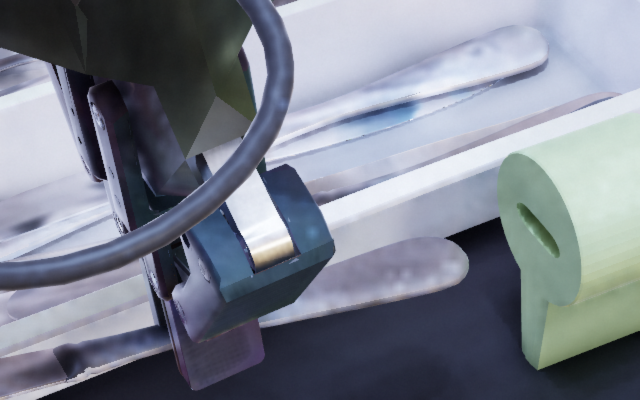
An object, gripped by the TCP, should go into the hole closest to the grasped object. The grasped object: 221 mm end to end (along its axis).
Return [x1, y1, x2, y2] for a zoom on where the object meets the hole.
[260, 20, 640, 400]
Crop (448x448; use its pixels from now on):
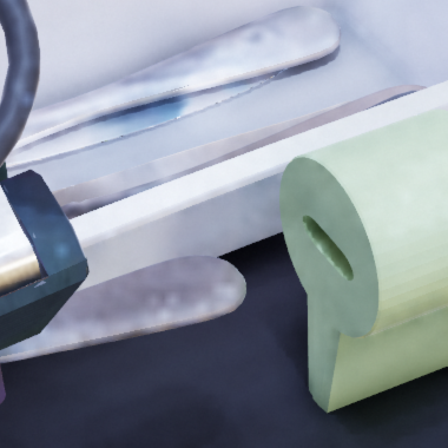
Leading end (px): (240, 275)
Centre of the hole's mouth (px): (327, 247)
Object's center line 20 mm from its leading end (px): (165, 295)
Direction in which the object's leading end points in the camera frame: [0.89, -0.23, 0.40]
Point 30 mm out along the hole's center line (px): (217, 287)
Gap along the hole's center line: 24.0 mm
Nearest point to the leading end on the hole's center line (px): (239, 279)
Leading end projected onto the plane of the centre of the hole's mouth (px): (328, 243)
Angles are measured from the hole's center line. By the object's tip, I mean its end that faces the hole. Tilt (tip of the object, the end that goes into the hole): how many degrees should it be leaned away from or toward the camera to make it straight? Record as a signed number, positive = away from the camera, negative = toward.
-5°
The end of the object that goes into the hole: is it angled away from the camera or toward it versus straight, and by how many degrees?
Away from the camera, 5°
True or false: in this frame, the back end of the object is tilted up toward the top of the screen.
True
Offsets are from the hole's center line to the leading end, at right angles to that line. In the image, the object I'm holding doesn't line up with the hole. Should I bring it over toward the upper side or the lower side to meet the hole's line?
lower
